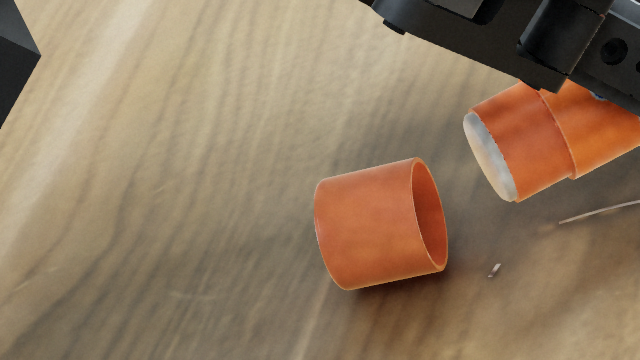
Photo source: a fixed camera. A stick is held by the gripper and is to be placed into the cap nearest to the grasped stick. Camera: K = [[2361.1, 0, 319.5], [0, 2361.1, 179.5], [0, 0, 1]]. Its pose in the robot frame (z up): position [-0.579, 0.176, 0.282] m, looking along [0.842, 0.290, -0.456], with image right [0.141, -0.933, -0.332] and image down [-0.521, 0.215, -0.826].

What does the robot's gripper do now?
Tilt the stick's tail end 15° toward the bottom of the picture and 21° toward the viewer, pivoting on its leading end. Shift the stick 9 mm toward the bottom of the picture and 2 mm toward the viewer. Then guide it straight in.

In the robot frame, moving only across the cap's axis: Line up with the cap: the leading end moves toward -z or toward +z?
-z

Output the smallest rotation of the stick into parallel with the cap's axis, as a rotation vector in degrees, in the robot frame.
[3, 0, -26]

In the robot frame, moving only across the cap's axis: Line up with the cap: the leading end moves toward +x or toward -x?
-x

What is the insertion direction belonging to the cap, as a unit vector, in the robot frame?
[0.00, 1.00, 0.00]

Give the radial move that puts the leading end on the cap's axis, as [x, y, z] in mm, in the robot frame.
[-6.0, 0.0, -7.4]

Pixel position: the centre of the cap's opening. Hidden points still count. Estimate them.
(429, 213)

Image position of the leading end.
(484, 160)

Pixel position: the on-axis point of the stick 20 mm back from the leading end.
(559, 121)

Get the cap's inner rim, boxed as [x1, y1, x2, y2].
[412, 162, 446, 265]

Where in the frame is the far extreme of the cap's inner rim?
(442, 210)

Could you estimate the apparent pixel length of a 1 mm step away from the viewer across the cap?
1.1

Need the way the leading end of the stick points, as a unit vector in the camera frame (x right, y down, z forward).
[-0.88, 0.46, -0.08]

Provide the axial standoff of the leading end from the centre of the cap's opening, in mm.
15

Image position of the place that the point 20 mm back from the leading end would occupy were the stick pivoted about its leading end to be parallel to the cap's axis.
(566, 141)

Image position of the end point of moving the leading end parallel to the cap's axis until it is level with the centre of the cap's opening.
(422, 174)

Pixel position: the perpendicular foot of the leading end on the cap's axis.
(491, 200)
